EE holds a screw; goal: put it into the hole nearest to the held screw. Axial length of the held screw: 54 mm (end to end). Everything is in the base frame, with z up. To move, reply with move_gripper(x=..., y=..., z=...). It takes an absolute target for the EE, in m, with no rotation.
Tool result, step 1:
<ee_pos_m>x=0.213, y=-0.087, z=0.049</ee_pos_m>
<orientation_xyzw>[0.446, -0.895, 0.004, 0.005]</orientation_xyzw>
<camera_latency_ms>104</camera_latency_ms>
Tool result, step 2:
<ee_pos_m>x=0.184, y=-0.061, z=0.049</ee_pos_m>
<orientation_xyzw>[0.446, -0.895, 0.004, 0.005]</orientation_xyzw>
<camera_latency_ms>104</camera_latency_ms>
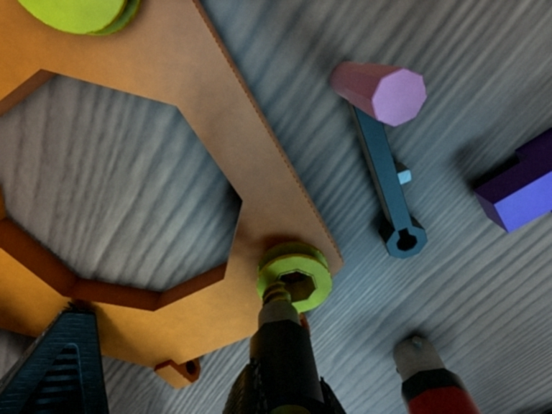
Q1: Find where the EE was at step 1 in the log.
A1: x=0.213, y=-0.087, z=0.049
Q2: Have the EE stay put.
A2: move_gripper(x=0.184, y=-0.061, z=0.049)
